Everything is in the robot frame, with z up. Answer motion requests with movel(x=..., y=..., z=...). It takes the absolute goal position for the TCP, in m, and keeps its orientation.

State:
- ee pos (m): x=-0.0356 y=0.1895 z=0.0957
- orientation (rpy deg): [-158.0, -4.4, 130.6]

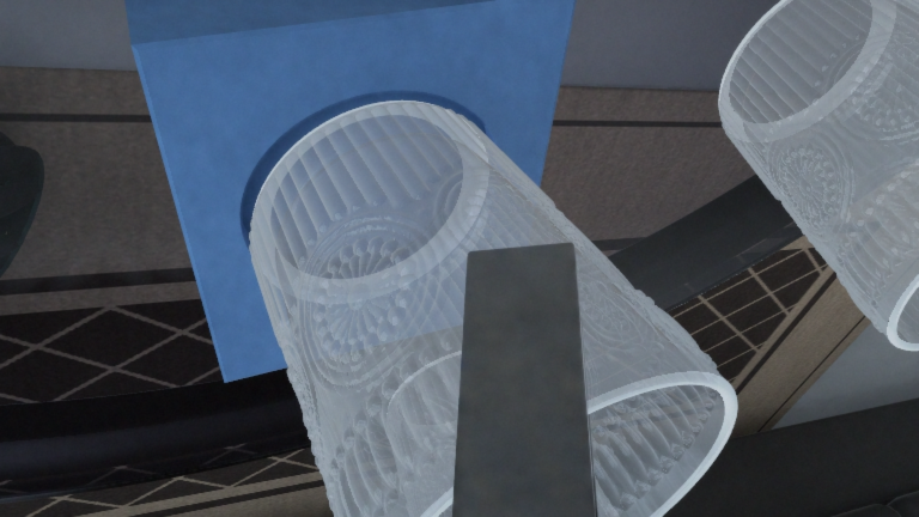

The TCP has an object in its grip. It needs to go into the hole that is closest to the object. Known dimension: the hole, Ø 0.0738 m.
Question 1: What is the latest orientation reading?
[-158.0, -4.4, 130.6]
